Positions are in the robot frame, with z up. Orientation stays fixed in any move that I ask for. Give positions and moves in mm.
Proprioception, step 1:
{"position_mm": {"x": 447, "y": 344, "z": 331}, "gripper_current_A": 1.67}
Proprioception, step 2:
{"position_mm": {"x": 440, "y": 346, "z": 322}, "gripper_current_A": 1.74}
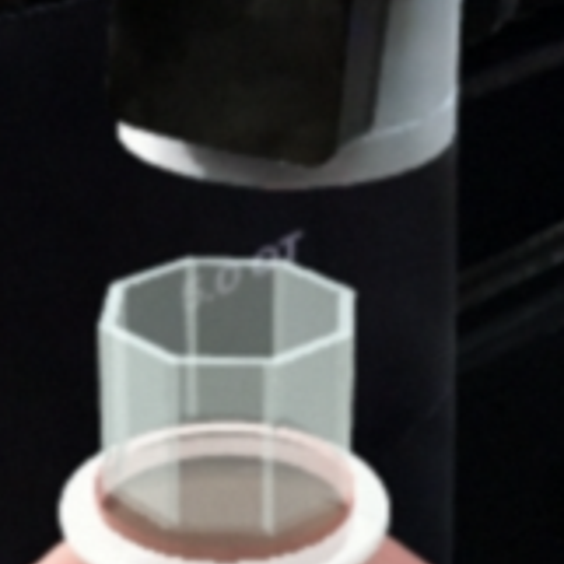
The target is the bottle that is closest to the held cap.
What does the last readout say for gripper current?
1.74 A
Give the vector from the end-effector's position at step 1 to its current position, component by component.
{"x": -7, "y": 2, "z": -9}
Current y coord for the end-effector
346 mm
